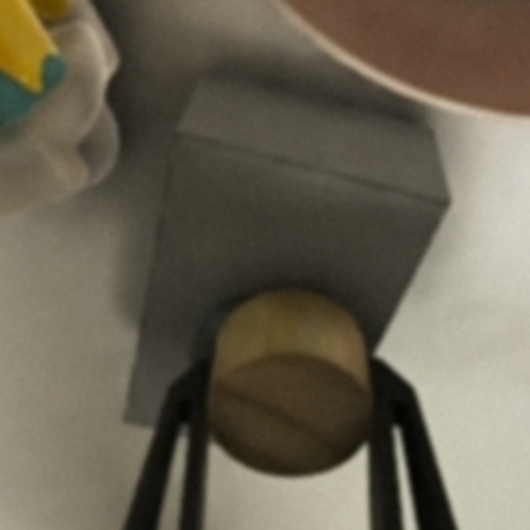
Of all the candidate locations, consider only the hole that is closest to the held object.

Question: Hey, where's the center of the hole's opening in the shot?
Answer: [260, 352]

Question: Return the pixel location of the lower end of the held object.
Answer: [289, 350]

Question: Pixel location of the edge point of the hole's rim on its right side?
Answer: [335, 361]

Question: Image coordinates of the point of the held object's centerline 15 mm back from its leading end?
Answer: [289, 397]

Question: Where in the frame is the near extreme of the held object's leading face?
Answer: [297, 289]

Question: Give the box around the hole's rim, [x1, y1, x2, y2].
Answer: [186, 294, 335, 403]

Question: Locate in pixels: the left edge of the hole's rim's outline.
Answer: [186, 343]

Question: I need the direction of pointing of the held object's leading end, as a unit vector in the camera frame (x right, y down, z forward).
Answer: [0.07, -0.50, 0.87]

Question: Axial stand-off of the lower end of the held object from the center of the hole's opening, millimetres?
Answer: 5 mm

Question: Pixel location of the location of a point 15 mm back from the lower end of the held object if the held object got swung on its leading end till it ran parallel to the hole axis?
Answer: [285, 403]

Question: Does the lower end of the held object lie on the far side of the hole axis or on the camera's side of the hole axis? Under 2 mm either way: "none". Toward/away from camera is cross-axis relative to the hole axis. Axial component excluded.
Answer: Camera's side

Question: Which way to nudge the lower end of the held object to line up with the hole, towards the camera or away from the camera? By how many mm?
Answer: 7 mm away

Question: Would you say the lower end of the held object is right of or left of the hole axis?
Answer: Right

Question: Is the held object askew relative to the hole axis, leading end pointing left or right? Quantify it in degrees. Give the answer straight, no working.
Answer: 3° left

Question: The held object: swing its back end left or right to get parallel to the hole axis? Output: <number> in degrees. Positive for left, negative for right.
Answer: 3

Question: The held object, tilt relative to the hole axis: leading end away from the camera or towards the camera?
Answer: Away

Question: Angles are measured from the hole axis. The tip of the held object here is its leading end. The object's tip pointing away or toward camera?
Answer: away
